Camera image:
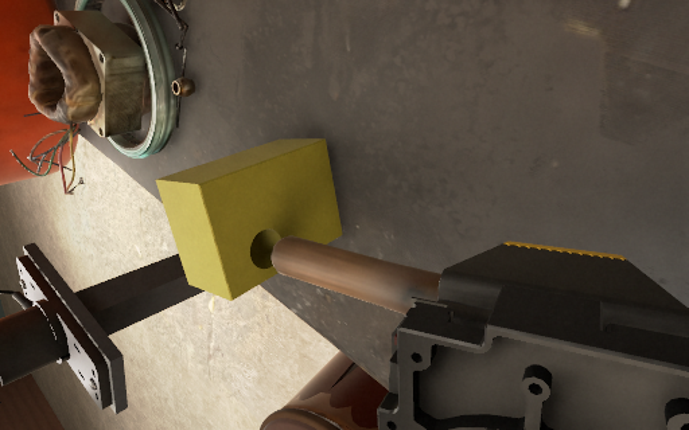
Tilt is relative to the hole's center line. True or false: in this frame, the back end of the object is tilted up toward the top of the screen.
False
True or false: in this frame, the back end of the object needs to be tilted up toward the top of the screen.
True
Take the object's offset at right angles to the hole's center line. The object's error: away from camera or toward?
Away from the camera.
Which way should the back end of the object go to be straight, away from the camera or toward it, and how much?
Toward the camera, 5 degrees.
